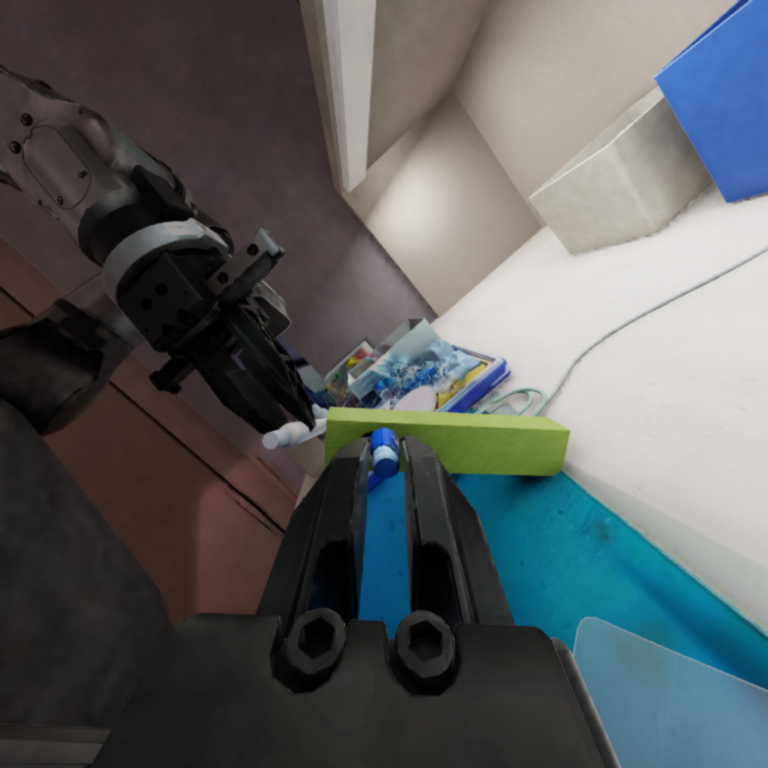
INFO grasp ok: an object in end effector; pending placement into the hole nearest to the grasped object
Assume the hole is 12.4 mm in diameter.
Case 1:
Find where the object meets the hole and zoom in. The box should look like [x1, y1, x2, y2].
[330, 380, 430, 480]
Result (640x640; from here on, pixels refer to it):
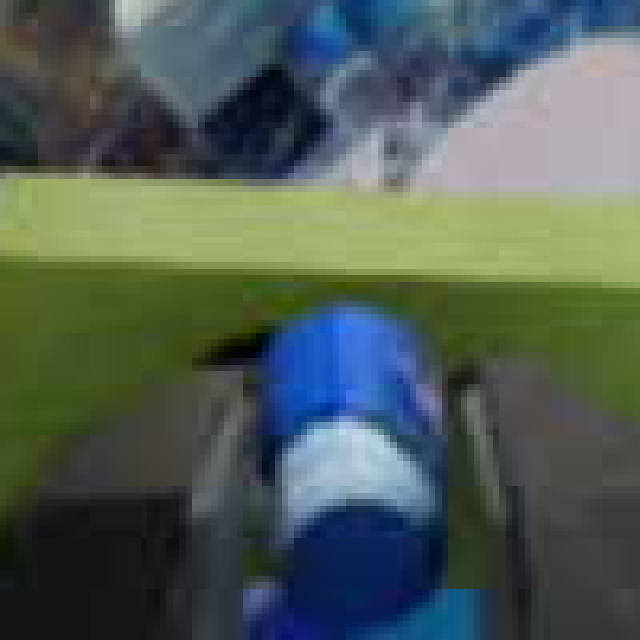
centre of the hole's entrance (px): (275, 423)
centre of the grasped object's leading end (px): (345, 386)
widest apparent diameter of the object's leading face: 185 px
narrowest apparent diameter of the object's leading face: 164 px
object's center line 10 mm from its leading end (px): (352, 471)
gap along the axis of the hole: 5.4 mm
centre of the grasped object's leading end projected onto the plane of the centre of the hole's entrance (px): (337, 352)

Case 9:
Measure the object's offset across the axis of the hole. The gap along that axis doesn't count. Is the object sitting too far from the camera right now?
No

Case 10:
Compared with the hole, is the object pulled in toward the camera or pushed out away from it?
Pulled in

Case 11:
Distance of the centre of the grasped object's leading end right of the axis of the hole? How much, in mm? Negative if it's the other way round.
4.6

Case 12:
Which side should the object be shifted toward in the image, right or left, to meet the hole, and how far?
Left, 4.6 mm

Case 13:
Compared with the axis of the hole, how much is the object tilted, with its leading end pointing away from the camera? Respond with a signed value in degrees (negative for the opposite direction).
-4

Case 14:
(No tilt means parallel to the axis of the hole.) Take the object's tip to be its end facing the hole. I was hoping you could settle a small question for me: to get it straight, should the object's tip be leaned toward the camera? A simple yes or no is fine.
No

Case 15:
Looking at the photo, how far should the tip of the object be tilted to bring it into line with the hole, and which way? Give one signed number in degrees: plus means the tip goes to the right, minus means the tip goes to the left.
-4°

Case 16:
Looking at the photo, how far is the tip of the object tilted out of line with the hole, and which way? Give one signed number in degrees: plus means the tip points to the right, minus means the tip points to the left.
4°
